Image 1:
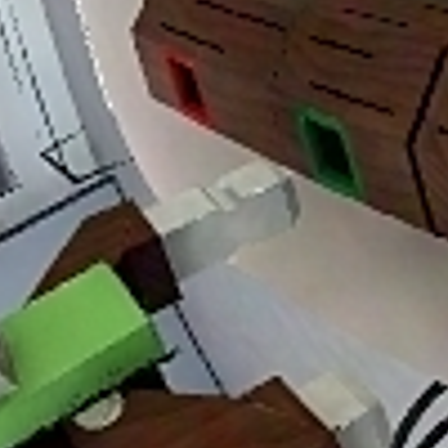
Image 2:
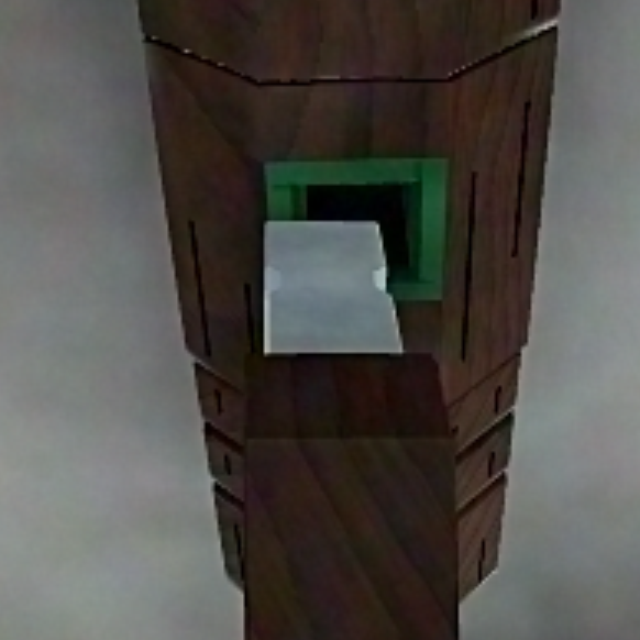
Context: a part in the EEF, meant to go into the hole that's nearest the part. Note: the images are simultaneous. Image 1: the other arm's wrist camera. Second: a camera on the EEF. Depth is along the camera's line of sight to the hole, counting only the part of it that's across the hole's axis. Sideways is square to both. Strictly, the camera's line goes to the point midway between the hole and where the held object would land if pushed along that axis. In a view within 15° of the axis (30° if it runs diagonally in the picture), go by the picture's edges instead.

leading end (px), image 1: (288, 187)
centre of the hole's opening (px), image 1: (328, 154)
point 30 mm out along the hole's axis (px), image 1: (222, 217)
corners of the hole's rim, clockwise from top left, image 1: (302, 118), (338, 133), (355, 189), (319, 173)
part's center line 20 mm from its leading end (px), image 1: (211, 222)
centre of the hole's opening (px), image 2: (357, 233)
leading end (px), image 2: (318, 255)
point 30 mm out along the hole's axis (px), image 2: (367, 403)
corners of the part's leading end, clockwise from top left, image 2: (273, 215), (366, 215), (361, 295), (272, 294)
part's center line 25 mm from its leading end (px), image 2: (330, 380)
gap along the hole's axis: 1.0 cm
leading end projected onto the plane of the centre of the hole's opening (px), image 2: (317, 204)
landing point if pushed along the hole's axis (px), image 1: (322, 166)
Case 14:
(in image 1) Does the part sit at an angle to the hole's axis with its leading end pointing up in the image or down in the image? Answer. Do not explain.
down
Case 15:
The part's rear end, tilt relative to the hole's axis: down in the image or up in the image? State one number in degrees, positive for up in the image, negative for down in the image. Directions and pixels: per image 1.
6
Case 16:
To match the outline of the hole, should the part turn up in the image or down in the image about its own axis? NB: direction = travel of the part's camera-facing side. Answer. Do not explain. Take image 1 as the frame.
up
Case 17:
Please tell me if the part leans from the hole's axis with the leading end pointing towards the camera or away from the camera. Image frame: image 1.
towards
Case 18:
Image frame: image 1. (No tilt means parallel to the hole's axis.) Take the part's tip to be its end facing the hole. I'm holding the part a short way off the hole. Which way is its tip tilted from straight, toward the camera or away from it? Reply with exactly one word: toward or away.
toward
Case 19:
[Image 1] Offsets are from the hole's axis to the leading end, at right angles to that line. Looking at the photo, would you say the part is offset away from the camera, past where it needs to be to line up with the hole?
Yes
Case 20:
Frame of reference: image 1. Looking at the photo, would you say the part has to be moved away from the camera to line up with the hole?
No
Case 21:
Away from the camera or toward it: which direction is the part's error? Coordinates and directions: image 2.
Toward the camera.
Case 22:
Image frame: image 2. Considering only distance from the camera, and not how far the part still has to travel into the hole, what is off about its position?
It is too close to the camera
